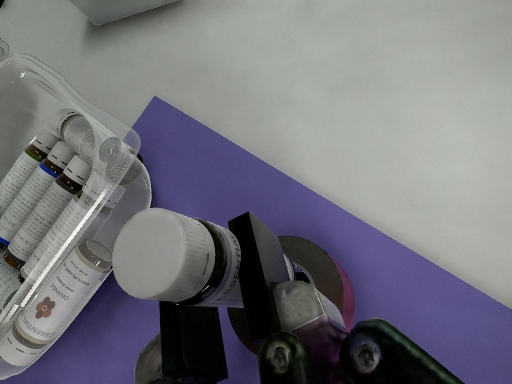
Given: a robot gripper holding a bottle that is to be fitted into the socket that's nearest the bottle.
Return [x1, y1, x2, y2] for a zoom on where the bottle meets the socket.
[100, 154, 330, 384]
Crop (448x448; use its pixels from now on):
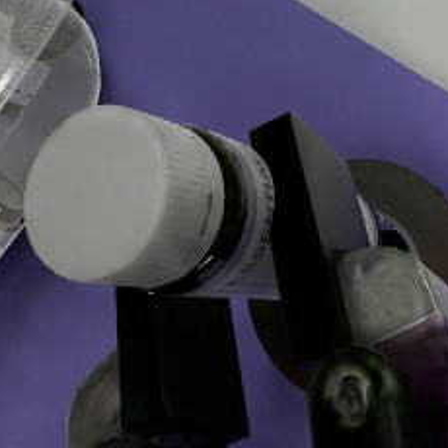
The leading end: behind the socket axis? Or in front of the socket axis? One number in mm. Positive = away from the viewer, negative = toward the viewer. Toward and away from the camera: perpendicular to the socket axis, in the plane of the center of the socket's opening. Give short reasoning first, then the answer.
Leading end at (329, 241), socket at (355, 277)
Gap along the axis ≈ 8.3 mm
Pushed straight in, it lands at (343, 246)
Its miss has a component of 19.2 px away from the viewer
Scale that way ≈ 4.4 px/mm
Offset = 19.2 / 4.4 = 4.4 mm
Final answer: 4.4
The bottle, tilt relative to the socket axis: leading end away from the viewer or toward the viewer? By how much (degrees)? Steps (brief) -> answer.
If it were straight, the bottle would be seen about 23° from end-on
It's seen about 22° from end-on
Its tail end leans 23 - 22 = 1° toward the viewer, so its leading end points away from the viewer
Final answer: Away, 1°
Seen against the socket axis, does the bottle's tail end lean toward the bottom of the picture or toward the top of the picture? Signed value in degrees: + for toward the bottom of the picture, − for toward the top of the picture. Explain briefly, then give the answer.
Leading end at (329, 241)
50 mm back along its center line: (205, 214)
If it were straight, that would be at (207, 198)
The difference has a component of 15.9 px toward the bottom of the picture
At about 6.83 px/mm, that's 15.9 / 6.83 = 2.3 mm
Its tail end leans asin(2.3 / 50) = 3° that way, so its leading end points toward the top of the picture
Final answer: 3
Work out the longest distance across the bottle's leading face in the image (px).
115 px
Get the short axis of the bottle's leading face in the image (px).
104 px
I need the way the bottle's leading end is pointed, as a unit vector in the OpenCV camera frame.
[0.40, 0.27, 0.88]
